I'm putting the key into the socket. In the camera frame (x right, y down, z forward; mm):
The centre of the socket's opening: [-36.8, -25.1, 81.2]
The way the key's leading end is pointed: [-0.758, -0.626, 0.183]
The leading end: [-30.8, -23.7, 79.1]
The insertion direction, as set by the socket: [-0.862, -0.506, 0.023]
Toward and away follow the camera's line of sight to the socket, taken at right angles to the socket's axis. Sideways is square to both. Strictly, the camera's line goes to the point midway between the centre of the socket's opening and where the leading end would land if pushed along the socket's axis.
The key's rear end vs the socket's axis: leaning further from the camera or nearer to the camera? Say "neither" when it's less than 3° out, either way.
Nearer
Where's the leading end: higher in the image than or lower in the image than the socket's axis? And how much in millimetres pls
Higher, 1.9 mm
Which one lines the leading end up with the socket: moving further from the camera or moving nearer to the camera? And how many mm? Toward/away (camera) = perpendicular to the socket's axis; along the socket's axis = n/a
Further, 1.9 mm
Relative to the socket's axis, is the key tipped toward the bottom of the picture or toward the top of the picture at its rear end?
Down
